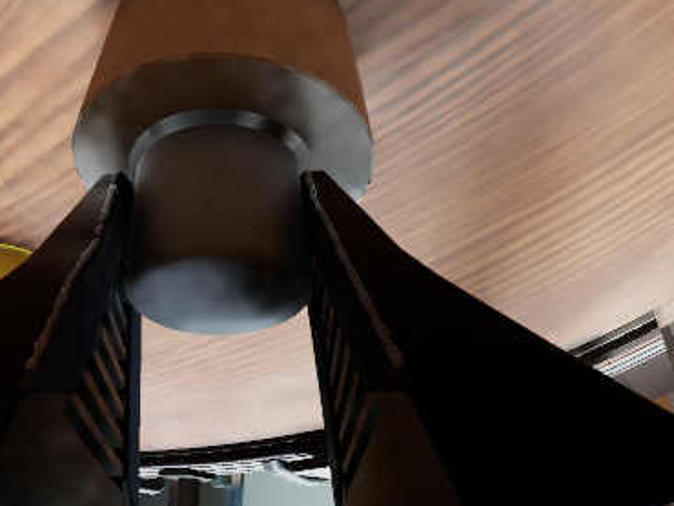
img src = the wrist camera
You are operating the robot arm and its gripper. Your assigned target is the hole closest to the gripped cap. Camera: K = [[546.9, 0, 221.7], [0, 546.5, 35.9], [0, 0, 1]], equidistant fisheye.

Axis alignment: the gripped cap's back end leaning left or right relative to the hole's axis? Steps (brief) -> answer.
Leading end at (219, 181)
20 mm back along its center line: (219, 270)
If it were straight, that would be at (212, 271)
The difference has a component of 6.7 px right
At about 5.89 px/mm, that's 6.7 / 5.89 = 1.1 mm
Its back end leans asin(1.1 / 20) = 3° that way, so its leading end points left
=> Right
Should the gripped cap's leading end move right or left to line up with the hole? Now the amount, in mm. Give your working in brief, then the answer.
Leading end at (219, 181), hole at (221, 175)
Gap along the axis ≈ 1.9 mm
Pushed straight in, it lands at (219, 174)
Its miss has a component of 2.1 px left
Scale that way ≈ 5.1 px/mm
Offset = 2.1 / 5.1 = 0.4 mm
=> Right, 0.4 mm
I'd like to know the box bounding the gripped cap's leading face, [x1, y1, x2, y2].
[136, 123, 301, 227]
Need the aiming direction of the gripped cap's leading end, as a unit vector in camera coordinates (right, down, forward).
[0.00, -0.58, 0.81]
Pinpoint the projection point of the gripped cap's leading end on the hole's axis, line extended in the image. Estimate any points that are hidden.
(221, 182)
